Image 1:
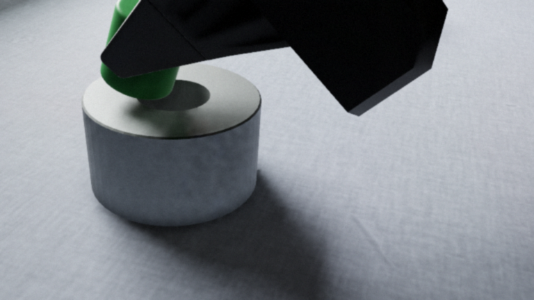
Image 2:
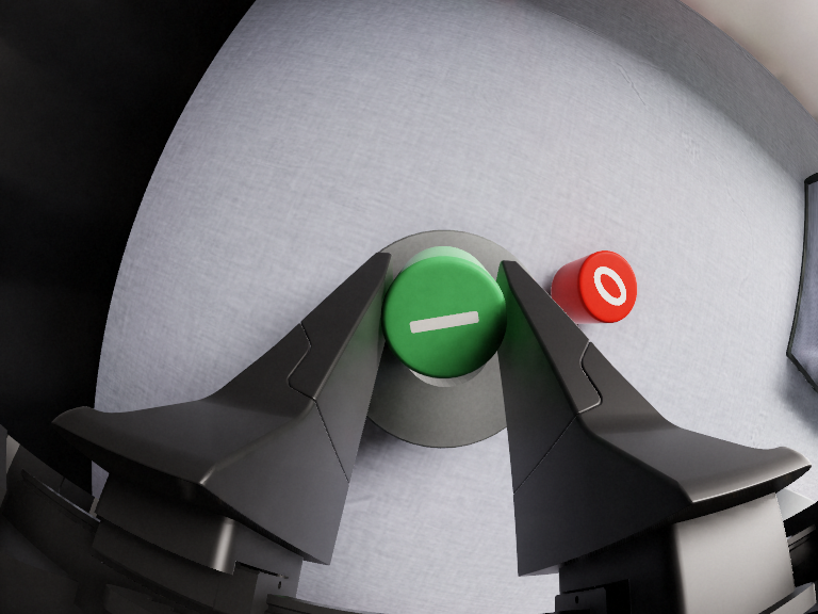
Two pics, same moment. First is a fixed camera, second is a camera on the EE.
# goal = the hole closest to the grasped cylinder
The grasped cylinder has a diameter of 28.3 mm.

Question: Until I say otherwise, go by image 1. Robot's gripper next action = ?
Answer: Tilt the grasped cylinder's back end 16 degrees left and 7 degrees farther from the camera, pivoting on its leading end. Move the grasped cylinder 14 mm right. Then push it straight in.
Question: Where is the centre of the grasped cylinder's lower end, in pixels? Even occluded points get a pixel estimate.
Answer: (136, 80)
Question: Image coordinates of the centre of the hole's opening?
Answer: (173, 94)
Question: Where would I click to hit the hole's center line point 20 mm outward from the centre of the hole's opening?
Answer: (172, 47)
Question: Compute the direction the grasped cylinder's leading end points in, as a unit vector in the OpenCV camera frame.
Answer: [-0.36, 0.76, 0.53]
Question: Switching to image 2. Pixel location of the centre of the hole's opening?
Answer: (446, 340)
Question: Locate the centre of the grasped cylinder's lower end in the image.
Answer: (443, 293)
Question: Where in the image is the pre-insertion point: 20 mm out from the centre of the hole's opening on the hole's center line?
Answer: (455, 343)
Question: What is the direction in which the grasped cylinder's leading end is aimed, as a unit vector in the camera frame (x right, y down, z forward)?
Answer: [0.08, -0.25, 0.97]
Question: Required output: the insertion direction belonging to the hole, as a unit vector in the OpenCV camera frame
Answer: [0.00, 0.05, 1.00]
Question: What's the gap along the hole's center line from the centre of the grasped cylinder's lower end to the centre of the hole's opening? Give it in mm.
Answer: 6 mm
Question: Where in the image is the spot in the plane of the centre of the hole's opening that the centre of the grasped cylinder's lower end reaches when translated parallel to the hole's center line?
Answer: (441, 295)
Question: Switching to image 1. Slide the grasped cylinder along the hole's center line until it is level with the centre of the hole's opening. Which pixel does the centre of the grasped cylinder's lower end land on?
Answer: (137, 95)
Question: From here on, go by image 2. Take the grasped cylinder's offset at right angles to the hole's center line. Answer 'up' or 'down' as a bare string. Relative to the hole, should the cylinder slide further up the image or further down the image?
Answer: down
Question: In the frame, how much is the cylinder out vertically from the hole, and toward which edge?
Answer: 14 mm, toward the top edge
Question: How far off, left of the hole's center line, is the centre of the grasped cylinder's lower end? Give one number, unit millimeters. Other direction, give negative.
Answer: 2
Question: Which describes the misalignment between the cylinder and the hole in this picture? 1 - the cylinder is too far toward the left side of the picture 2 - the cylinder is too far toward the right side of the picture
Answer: 1
